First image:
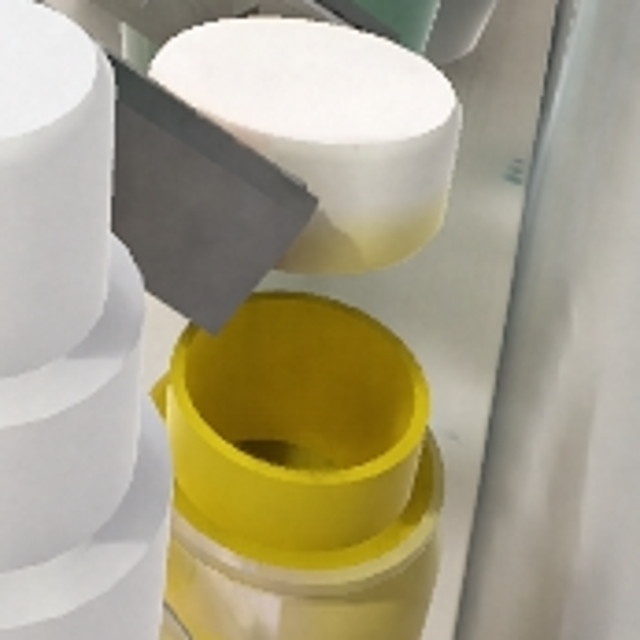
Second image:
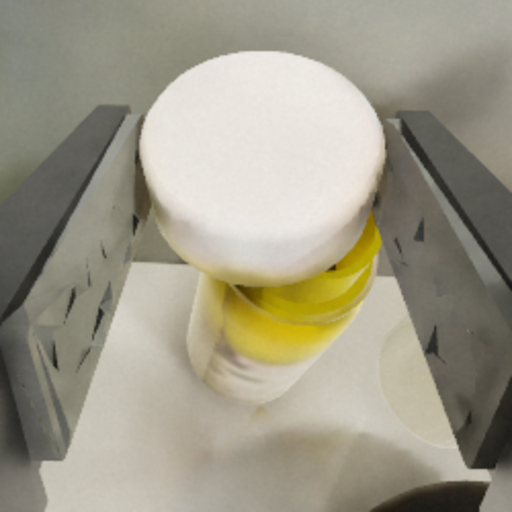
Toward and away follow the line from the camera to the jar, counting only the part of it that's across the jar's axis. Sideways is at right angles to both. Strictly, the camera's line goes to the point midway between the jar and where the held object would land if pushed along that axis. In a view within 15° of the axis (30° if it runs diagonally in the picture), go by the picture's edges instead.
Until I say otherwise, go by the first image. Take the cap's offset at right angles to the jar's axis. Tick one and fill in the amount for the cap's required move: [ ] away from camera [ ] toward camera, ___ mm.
Toward camera, 13 mm
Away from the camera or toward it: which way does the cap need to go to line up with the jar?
toward
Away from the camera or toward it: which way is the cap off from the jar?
away
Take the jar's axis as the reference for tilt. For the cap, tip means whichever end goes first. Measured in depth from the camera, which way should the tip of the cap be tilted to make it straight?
Away from the camera
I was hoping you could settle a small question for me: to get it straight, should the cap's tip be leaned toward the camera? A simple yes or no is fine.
No
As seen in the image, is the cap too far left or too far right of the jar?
Too far left
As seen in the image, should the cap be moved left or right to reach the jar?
Right
